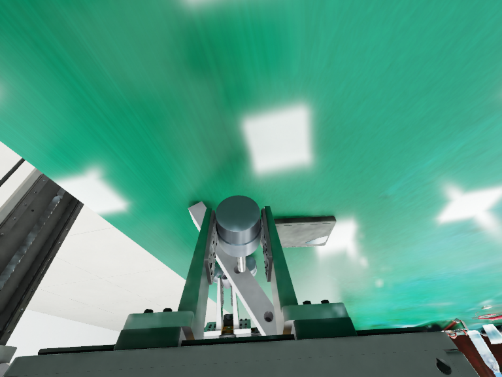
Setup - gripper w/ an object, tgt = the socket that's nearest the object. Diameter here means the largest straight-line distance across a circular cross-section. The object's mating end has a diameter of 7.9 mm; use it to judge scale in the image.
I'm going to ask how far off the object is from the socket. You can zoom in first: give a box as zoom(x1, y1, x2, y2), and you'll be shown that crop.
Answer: zoom(200, 210, 300, 310)
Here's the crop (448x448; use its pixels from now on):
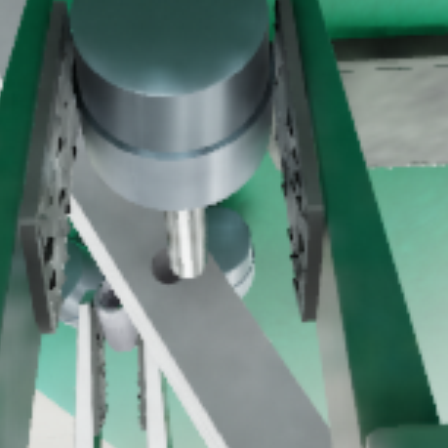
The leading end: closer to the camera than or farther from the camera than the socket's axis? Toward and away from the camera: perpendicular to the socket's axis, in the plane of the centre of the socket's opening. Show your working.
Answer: Leading end at (188, 259), socket at (169, 265)
Gap along the axis ≈ 15.0 mm
Pushed straight in, it lands at (191, 286)
Its miss has a component of 24.3 px closer to the camera
Scale that way ≈ 4.36 px/mm
Offset = 24.3 / 4.36 = 5.6 mm
Answer: Closer
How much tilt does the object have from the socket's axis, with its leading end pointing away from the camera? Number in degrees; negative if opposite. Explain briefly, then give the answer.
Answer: If it were straight, the object would be seen about 22° from end-on
It's seen about 22° from end-on
Its back end leans 22 - 22 = 0°
Answer: 0
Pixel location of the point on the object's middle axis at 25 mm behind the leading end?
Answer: (184, 209)
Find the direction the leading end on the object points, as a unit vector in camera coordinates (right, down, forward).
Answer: [0.00, 0.67, 0.75]
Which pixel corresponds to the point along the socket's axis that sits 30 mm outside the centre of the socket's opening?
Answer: (160, 208)
